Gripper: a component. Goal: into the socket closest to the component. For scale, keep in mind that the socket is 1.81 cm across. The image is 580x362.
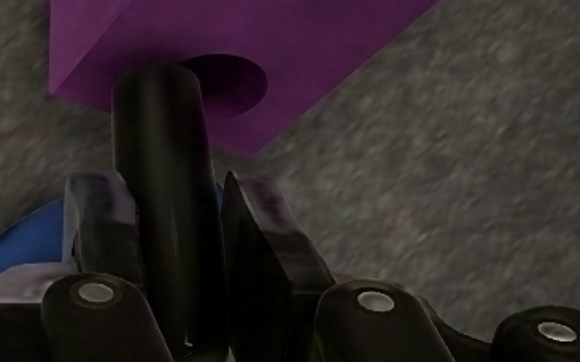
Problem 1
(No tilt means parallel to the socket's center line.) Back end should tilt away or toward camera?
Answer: toward

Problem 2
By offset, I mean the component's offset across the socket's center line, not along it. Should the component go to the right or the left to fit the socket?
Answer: It should go to the right.

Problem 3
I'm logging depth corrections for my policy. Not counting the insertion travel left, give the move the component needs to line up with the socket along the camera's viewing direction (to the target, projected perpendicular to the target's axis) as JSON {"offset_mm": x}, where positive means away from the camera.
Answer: {"offset_mm": 4}

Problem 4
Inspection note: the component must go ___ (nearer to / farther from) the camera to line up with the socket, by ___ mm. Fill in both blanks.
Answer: Farther from, 4 mm
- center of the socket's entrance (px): (211,88)
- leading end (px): (154,87)
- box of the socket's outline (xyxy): [156, 54, 267, 120]
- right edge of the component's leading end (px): (199,82)
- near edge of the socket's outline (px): (211,53)
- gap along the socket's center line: 2 mm
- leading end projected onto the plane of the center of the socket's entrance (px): (154,76)
